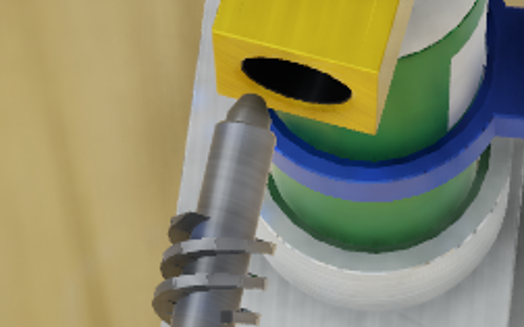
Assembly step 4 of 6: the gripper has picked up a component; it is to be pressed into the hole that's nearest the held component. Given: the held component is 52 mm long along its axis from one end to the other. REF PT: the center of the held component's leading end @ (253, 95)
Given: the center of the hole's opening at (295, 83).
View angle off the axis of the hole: 71 deg
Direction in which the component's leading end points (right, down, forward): [0.21, -0.95, 0.25]
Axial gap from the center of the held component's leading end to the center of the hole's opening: 3.1 mm
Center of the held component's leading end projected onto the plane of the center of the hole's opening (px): (261, 70)
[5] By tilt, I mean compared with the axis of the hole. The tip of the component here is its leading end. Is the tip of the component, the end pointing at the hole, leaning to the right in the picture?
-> No
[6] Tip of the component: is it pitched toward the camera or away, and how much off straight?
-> Toward, 3°
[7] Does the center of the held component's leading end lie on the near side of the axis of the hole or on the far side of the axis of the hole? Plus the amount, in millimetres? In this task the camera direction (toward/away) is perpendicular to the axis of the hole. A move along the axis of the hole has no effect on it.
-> 0.9 mm to the near side
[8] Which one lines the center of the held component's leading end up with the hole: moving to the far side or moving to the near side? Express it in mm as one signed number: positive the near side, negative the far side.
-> -0.9
